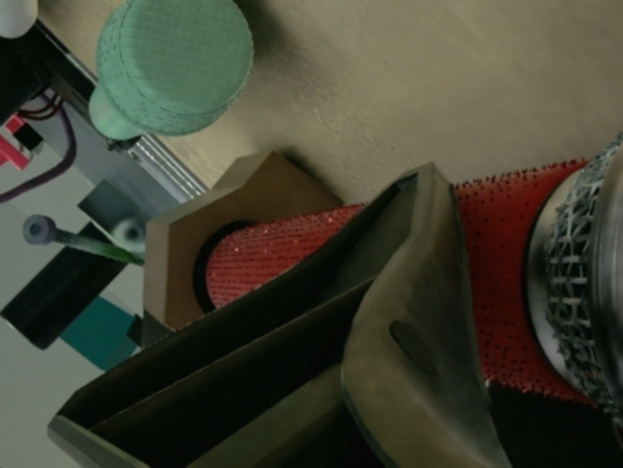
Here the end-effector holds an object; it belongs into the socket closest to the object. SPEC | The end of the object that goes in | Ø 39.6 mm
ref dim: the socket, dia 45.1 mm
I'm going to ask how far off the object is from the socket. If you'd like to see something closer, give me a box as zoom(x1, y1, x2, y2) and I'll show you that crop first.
zoom(160, 140, 370, 350)
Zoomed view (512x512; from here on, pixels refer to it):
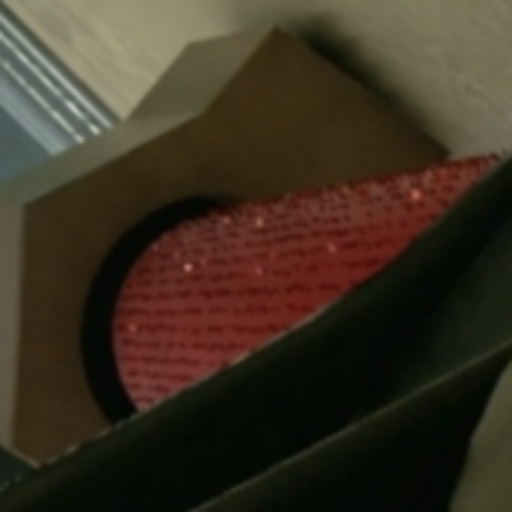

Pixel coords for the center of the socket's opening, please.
x=218, y=333

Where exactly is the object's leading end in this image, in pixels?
x=226, y=332

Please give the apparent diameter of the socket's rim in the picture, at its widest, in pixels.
280

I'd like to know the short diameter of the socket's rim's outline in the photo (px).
264

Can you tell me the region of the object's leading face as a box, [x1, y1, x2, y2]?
[111, 215, 335, 450]

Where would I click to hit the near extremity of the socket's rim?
x=87, y=292

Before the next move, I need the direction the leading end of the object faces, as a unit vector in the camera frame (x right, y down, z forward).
[-0.38, 0.05, 0.92]

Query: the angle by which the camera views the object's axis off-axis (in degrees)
18

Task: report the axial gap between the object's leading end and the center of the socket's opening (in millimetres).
2.3

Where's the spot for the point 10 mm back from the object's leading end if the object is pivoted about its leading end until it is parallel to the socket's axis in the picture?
x=245, y=338

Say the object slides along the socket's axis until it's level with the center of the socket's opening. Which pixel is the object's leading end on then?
x=222, y=331

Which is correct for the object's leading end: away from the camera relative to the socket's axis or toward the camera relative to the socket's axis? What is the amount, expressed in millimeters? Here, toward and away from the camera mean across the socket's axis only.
0.6 mm away

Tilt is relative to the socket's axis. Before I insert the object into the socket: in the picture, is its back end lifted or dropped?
Lifted

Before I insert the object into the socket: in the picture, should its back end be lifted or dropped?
Dropped

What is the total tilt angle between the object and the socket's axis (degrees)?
5
